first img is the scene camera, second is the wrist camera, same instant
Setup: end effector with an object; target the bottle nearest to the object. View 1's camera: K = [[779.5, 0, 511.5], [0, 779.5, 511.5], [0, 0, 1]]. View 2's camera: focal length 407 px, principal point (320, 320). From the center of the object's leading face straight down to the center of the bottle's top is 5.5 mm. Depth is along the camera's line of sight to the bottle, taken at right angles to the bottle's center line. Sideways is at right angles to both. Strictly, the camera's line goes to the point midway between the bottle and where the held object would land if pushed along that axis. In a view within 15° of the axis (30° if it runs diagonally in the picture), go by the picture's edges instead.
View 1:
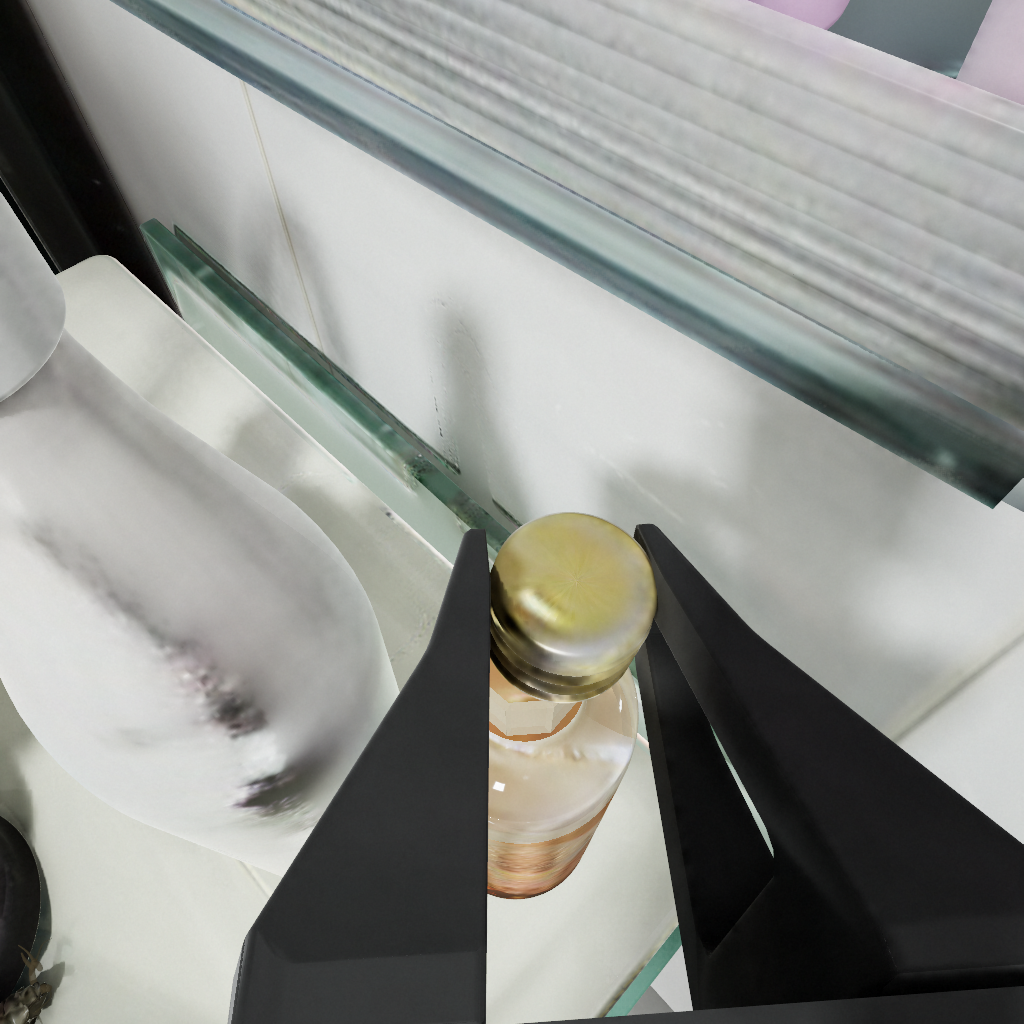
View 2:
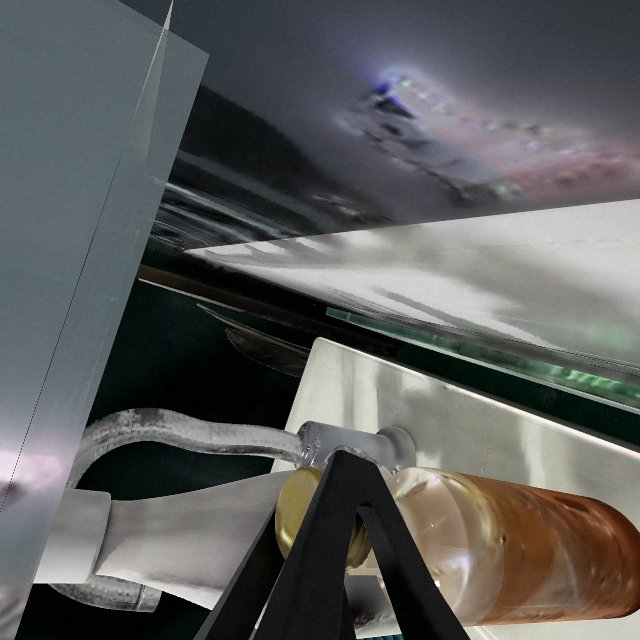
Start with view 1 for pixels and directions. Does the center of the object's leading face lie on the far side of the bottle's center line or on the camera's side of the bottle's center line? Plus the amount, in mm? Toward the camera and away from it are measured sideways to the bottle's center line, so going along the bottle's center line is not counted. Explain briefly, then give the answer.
View 1: leading end at (559, 627), bottle at (524, 654)
View 2: leading end at (346, 519), bottle at (351, 535)
Let g be the gap along the axis, d the offset away from view 1's camera, and s the offset to the right in view 1
s ≈ 5.7 mm
In view 1 it looks 4.7 mm out along the axis: 0.37 g + 0.93 d - 0.05 s = 4.7
In view 2 it looks 1.6 mm out along the axis: 0.81 g + 0.1 d - 0.57 s = 1.6
Solving: g = 5.6 mm, d = 3.1 mm
So: 3.1 mm to the far side
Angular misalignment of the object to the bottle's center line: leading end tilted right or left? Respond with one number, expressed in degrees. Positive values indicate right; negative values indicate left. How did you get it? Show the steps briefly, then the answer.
Leading end at (559, 627)
10 mm back along its center line: (567, 602)
If it were straight, that would be at (562, 601)
The difference has a component of 4.8 px right
At about 6.33 px/mm, that's 4.8 / 6.33 = 0.8 mm
Its back end leans asin(0.8 / 10) = 5° that way, so its leading end points left
So: -5
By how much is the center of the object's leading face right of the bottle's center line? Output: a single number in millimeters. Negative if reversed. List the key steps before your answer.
Leading end at (559, 627), bottle at (524, 654)
Gap along the axis ≈ 5.5 mm
Pushed straight on, it lands at (558, 640)
Its miss has a component of 32.6 px right
Scale that way ≈ 5.74 px/mm
Offset = 32.6 / 5.74 = 5.7 mm
So: 5.7
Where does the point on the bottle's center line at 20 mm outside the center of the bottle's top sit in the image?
(525, 604)
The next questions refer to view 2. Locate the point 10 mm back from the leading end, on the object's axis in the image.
(319, 517)
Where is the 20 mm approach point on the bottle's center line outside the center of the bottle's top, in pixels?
(294, 531)
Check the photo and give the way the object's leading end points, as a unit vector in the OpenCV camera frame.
[0.81, 0.31, 0.50]
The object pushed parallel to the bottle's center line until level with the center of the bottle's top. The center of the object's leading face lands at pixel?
(361, 520)
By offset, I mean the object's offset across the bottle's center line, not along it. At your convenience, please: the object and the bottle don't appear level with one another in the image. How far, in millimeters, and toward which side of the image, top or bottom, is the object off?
Toward the top, 4.1 mm
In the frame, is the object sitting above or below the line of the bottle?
Above
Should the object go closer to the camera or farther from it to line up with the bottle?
Farther
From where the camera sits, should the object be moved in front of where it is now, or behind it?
behind
